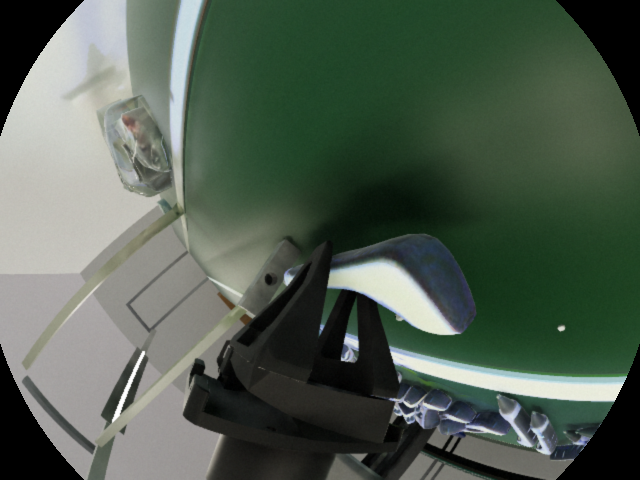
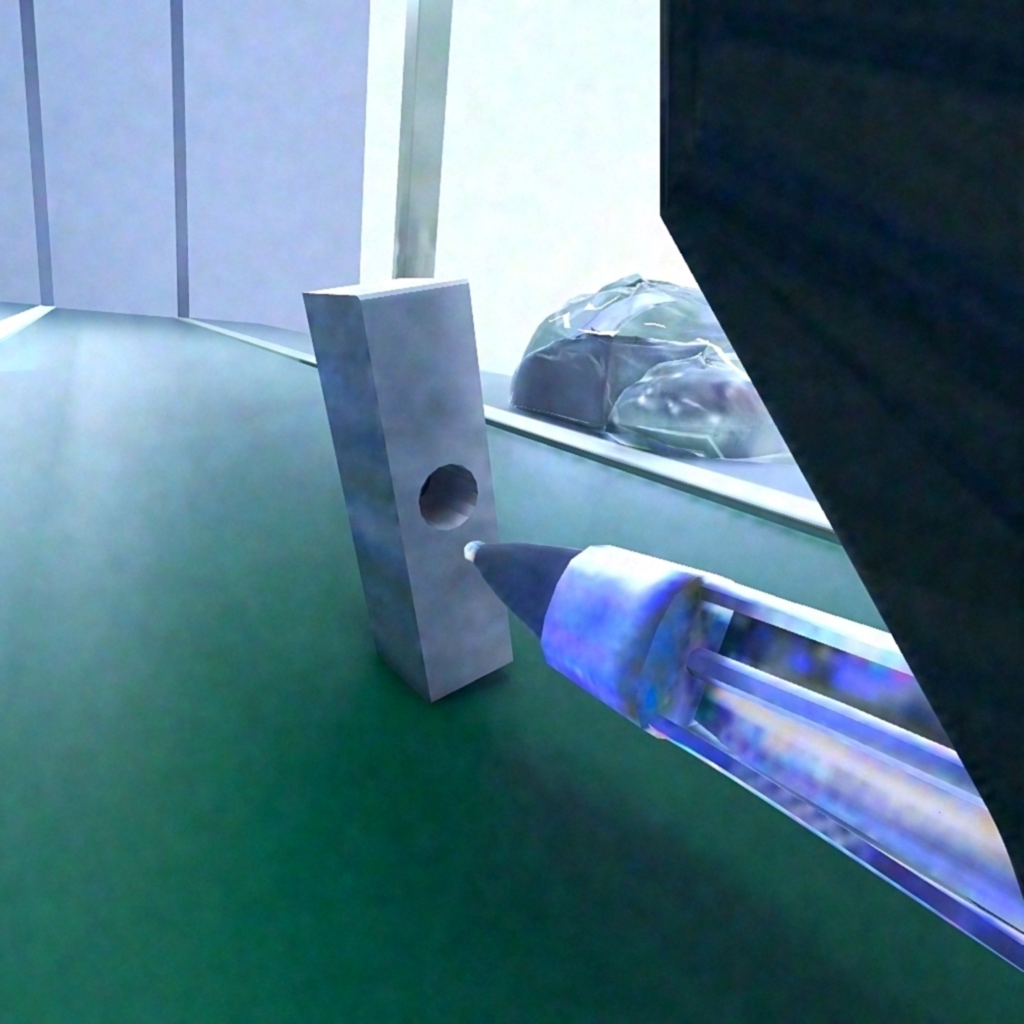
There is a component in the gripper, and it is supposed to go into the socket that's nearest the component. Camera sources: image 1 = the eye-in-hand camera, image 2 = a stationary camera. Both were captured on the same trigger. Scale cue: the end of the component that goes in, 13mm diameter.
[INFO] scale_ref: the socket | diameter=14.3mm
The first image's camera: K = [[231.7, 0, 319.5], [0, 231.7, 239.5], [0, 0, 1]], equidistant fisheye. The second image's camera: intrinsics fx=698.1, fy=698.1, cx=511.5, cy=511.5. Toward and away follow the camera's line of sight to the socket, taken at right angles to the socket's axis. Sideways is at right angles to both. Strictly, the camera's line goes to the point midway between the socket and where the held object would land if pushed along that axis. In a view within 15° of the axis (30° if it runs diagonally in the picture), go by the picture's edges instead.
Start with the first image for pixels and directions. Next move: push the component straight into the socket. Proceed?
Not yet. Swing the component's back end 2° further from the camera, pivoting on its leading end. Move the component 0.0037 m toward the top of the picture and 0.0079 m nearer to the camera. Then slide it straight in.
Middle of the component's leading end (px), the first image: (284, 281)
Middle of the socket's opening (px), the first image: (271, 279)
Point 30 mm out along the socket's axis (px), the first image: (279, 277)
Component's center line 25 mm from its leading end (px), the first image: (292, 279)
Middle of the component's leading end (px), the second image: (469, 549)
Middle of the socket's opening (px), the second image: (449, 497)
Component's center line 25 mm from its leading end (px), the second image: (559, 593)
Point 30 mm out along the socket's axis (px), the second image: (536, 538)
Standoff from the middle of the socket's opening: 0.0203 m
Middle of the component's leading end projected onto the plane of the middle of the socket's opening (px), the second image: (416, 520)
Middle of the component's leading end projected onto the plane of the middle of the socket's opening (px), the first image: (278, 281)

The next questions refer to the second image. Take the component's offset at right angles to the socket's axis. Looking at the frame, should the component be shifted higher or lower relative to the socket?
Higher

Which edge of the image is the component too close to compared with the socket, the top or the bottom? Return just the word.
bottom
